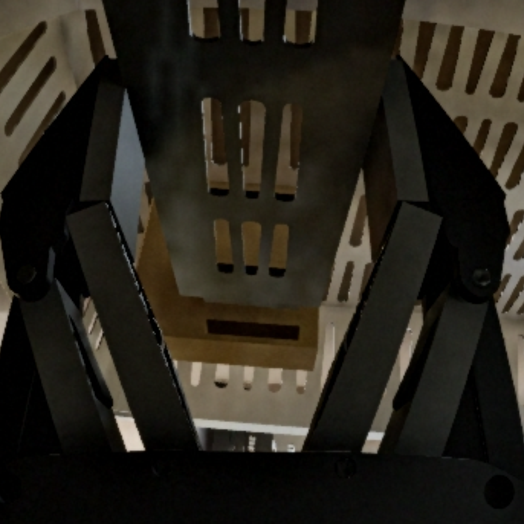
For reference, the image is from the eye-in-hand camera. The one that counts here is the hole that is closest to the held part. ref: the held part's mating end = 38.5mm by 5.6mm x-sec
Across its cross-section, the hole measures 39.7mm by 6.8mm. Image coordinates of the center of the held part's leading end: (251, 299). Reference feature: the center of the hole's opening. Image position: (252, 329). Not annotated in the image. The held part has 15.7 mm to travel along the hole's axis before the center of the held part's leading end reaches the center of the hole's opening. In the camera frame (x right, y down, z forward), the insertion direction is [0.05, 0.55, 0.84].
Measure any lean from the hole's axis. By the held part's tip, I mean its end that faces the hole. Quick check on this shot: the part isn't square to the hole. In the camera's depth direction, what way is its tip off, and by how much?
Away from the camera, 11°
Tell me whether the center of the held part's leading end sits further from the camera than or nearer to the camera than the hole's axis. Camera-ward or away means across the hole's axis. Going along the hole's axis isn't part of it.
Further
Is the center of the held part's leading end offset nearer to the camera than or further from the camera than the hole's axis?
Further
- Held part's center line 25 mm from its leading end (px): (252, 274)
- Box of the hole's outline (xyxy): [204, 319, 299, 340]
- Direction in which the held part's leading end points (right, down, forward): [0.05, 0.37, 0.93]
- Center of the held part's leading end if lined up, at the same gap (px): (252, 310)
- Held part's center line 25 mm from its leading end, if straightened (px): (252, 262)
